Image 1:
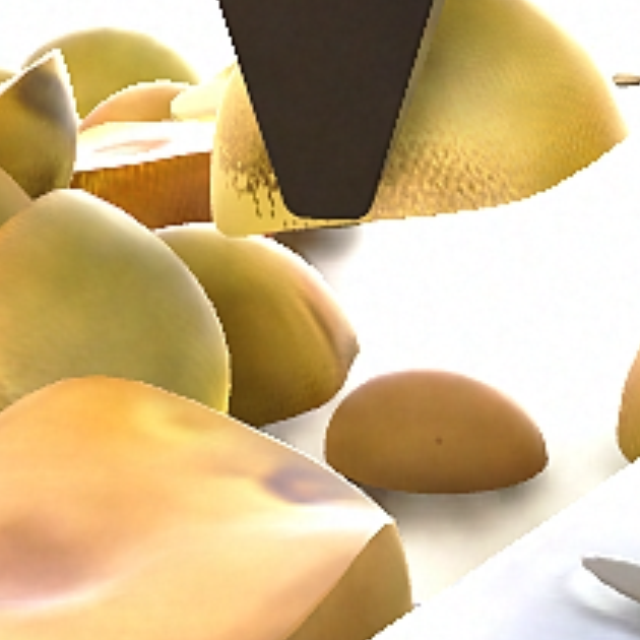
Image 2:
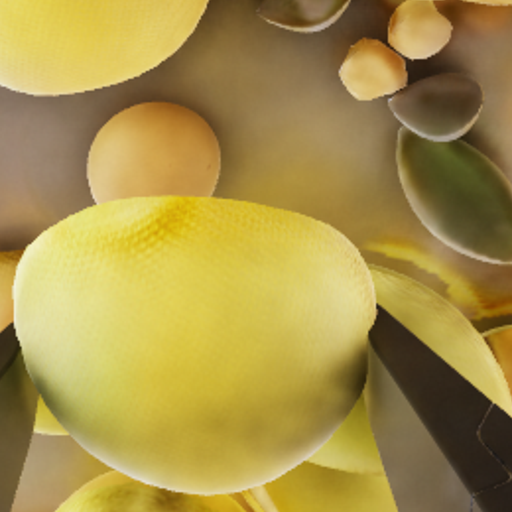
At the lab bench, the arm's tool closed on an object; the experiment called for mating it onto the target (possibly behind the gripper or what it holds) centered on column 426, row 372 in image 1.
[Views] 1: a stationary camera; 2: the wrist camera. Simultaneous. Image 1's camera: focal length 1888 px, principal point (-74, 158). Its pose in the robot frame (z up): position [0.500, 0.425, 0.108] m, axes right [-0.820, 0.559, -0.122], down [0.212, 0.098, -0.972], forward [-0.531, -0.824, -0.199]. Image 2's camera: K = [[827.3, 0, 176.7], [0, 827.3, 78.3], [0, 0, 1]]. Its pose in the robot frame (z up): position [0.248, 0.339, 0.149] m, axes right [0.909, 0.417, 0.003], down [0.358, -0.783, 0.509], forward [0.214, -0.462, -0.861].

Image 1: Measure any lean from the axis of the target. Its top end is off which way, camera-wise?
Away from the camera.
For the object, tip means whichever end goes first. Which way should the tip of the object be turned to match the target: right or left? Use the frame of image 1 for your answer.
Left
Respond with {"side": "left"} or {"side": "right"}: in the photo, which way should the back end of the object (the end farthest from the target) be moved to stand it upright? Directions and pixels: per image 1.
{"side": "right"}
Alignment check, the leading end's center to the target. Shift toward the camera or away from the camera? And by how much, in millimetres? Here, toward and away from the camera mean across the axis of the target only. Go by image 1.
Away, 8 mm
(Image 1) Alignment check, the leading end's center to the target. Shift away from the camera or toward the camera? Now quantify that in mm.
Away, 8 mm
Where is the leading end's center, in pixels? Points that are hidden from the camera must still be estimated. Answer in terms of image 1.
(415, 182)
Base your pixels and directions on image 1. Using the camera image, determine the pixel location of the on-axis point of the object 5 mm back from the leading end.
(408, 149)
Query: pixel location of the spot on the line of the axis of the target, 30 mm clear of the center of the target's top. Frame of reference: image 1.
(412, 182)
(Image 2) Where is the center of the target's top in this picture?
(152, 202)
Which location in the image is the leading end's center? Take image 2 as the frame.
(191, 302)
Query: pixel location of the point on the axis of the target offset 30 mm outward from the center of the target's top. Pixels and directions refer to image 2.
(149, 306)
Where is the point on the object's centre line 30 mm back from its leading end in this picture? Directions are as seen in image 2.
(193, 464)
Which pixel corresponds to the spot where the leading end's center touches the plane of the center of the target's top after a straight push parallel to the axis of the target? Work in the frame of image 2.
(188, 191)
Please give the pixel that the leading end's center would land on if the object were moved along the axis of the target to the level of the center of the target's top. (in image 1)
(430, 391)
